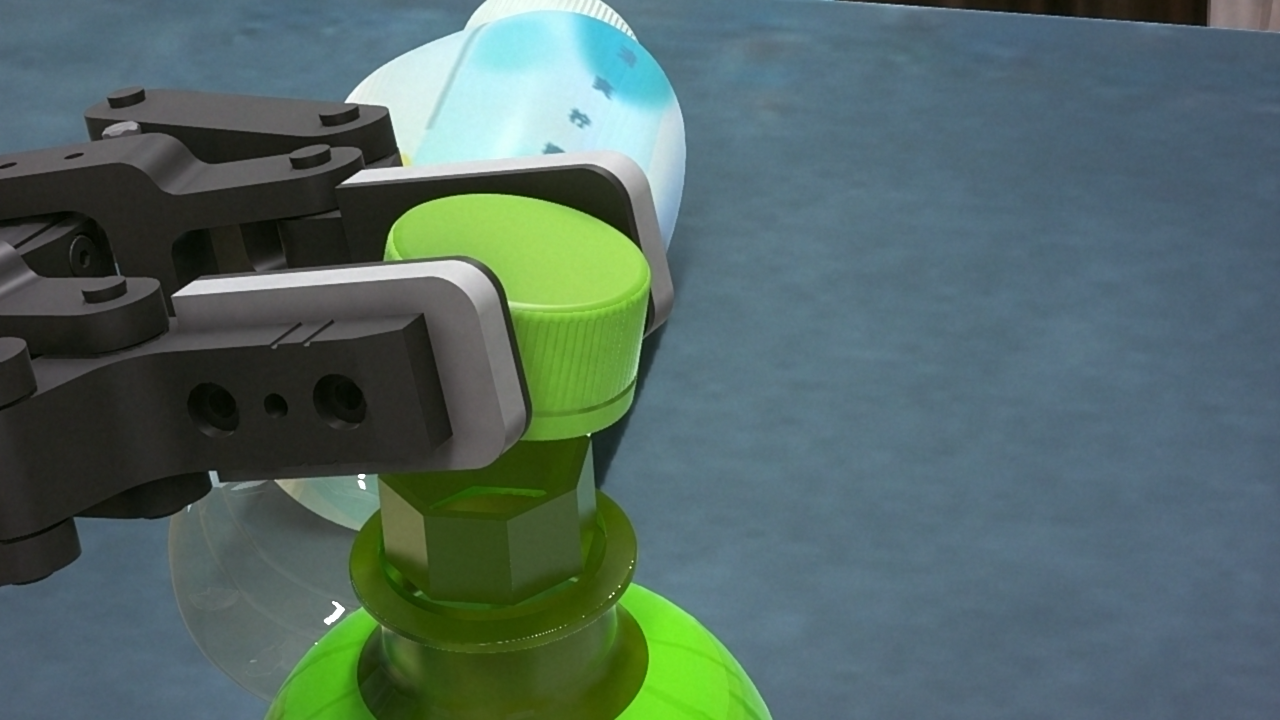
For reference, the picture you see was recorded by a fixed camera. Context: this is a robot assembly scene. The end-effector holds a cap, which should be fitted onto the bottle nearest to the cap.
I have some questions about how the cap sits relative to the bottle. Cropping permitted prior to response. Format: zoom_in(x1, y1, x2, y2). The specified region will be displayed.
zoom_in(350, 130, 870, 650)
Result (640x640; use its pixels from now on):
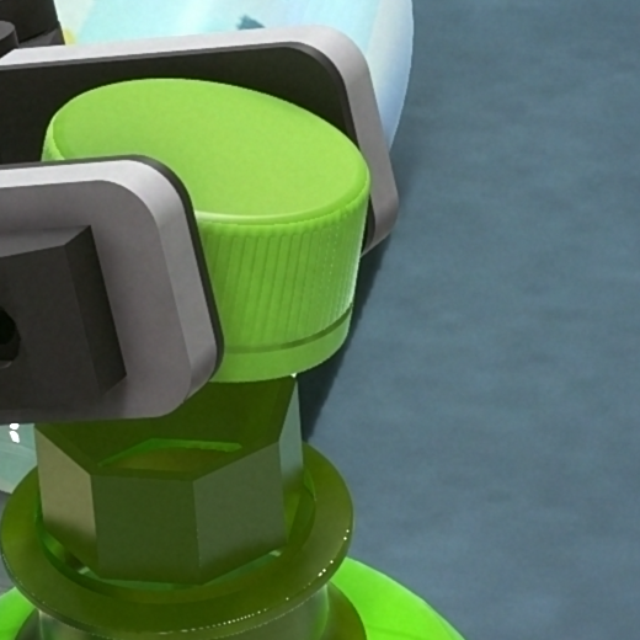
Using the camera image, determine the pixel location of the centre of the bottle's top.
(165,402)
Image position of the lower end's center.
(184,301)
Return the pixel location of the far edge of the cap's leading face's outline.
(172,225)
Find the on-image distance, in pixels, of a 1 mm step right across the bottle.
10.8
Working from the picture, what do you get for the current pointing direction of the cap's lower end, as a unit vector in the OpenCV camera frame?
[-0.16, 0.88, 0.45]
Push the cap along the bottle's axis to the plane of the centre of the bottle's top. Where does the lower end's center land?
(195,425)
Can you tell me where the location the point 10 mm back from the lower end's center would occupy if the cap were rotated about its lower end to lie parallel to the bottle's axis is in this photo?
(176,211)
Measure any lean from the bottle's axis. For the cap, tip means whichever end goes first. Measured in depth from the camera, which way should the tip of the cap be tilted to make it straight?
Away from the camera
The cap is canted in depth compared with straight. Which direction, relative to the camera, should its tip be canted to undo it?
Away from the camera
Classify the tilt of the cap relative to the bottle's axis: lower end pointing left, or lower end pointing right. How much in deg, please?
13° left
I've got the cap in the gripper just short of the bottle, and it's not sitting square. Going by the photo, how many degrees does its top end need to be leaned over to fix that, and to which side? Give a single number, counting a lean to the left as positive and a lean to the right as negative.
13°
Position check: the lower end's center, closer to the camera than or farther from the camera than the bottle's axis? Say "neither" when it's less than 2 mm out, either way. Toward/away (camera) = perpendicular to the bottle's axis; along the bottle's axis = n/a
Closer
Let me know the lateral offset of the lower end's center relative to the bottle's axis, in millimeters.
5
